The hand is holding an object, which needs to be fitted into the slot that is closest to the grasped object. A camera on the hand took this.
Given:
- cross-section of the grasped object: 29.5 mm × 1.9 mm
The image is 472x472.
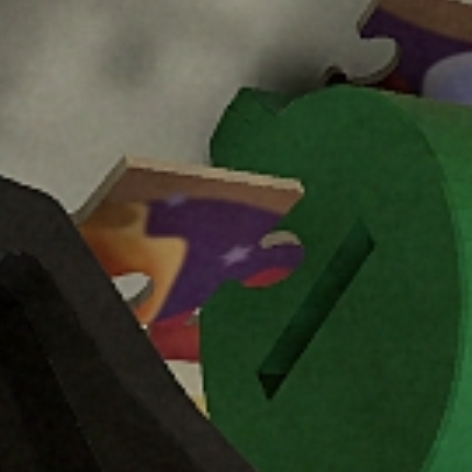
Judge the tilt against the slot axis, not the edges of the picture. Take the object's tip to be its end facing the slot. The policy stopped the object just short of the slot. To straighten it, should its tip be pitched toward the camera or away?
Its tip should be pitched toward the camera.
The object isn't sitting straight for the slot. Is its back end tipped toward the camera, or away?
Toward
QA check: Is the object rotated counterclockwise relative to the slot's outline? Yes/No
No
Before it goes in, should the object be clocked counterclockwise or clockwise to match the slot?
counterclockwise
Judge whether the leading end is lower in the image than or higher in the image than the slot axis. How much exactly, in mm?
6.7 mm higher
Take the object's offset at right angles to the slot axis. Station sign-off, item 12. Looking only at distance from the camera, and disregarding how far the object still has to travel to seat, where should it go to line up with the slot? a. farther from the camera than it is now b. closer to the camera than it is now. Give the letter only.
a
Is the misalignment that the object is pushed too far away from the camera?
No
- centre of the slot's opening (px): (313, 311)
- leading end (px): (294, 262)
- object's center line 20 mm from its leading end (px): (185, 251)
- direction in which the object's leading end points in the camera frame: [0.75, 0.14, 0.64]
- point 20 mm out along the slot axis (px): (192, 301)
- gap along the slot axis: 6.6 mm
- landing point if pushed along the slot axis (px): (333, 266)
